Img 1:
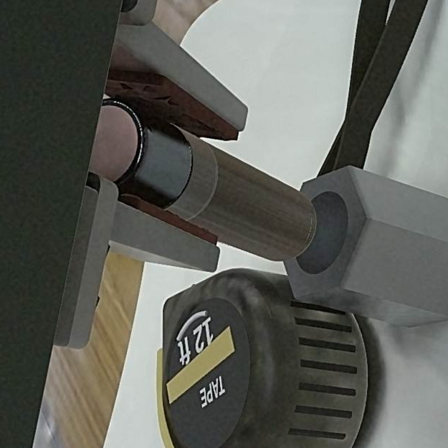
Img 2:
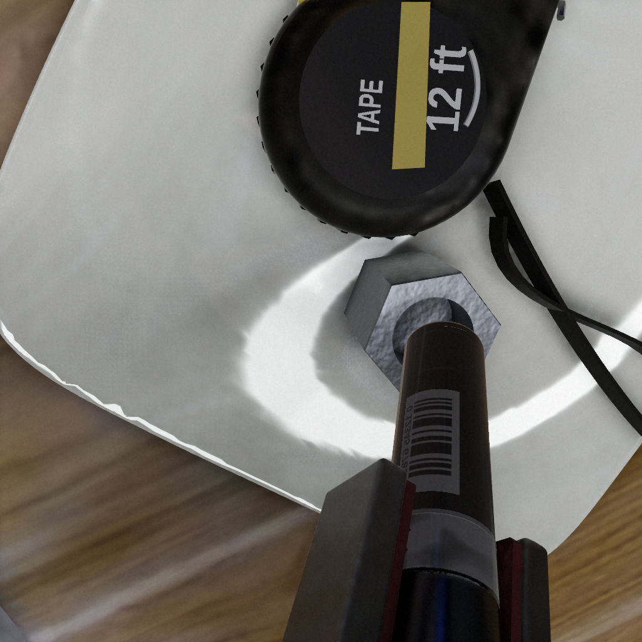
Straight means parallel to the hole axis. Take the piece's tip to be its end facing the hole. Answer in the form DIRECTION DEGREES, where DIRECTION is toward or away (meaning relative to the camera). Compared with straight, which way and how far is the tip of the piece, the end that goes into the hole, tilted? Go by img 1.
away 28
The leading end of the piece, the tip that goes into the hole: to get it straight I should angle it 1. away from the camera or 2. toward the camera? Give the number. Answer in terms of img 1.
2
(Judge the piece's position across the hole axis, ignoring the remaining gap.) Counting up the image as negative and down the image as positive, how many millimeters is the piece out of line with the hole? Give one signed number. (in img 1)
+0.8 mm
